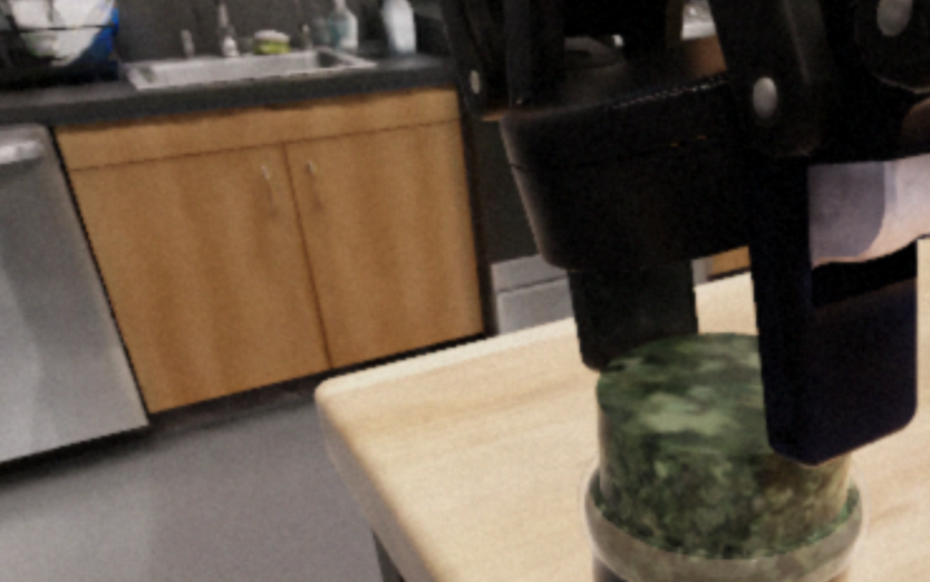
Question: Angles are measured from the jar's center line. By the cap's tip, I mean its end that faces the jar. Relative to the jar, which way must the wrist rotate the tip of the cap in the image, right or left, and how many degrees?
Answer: Left, 14 degrees
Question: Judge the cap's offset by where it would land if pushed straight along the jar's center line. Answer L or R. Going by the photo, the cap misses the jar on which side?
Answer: L
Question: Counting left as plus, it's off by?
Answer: 3.9 mm
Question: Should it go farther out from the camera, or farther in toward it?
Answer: Farther in toward the camera, 2.4 mm.
